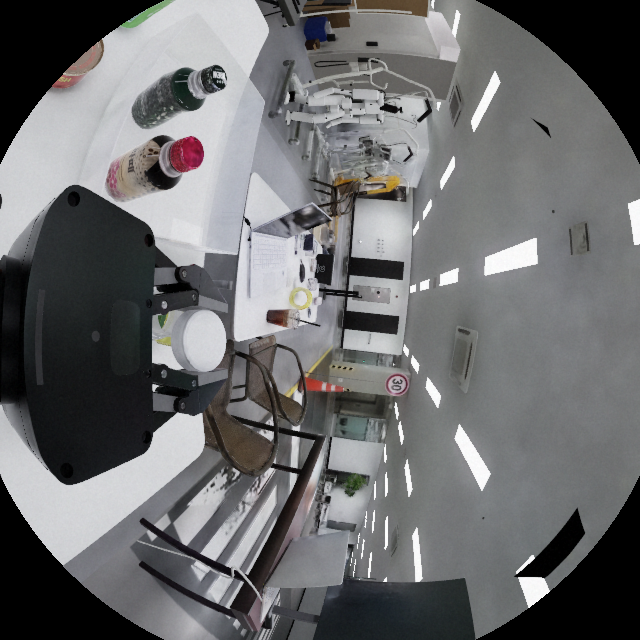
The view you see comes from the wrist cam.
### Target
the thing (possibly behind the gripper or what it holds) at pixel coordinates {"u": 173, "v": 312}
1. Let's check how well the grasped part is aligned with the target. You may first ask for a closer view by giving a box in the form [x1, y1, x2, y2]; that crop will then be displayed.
[100, 260, 260, 420]
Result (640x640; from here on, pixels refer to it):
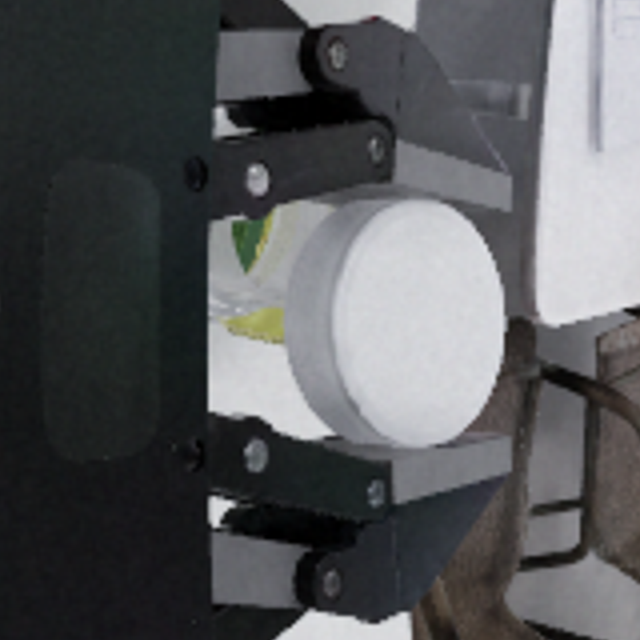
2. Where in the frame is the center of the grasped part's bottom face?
(377, 322)
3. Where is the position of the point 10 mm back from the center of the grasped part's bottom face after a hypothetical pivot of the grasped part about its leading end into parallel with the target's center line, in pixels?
(425, 331)
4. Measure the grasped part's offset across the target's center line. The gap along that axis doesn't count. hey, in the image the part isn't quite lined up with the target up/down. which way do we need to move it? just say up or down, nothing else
up
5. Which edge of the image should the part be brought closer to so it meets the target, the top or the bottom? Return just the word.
top
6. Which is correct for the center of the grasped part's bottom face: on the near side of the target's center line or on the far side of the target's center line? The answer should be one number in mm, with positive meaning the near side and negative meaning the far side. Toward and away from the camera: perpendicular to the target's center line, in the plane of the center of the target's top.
2.7
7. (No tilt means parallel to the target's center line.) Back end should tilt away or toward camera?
away
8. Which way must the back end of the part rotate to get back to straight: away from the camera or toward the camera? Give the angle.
Away from the camera, 9°
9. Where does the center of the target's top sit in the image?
(295, 210)
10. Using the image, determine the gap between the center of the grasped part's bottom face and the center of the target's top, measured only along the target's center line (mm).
25.6 mm
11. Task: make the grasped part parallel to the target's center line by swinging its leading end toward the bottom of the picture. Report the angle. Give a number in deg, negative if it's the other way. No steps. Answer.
-7
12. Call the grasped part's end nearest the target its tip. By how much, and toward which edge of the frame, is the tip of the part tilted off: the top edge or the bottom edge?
7° toward the bottom edge
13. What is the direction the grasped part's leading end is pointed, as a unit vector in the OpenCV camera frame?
[-0.95, 0.04, 0.32]
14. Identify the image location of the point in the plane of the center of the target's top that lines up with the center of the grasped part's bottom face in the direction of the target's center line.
(272, 300)
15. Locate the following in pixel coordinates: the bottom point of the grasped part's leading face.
(374, 445)
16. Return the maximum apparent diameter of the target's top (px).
199 px
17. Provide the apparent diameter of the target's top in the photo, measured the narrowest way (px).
133 px
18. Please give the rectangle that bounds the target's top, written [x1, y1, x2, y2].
[224, 111, 358, 309]
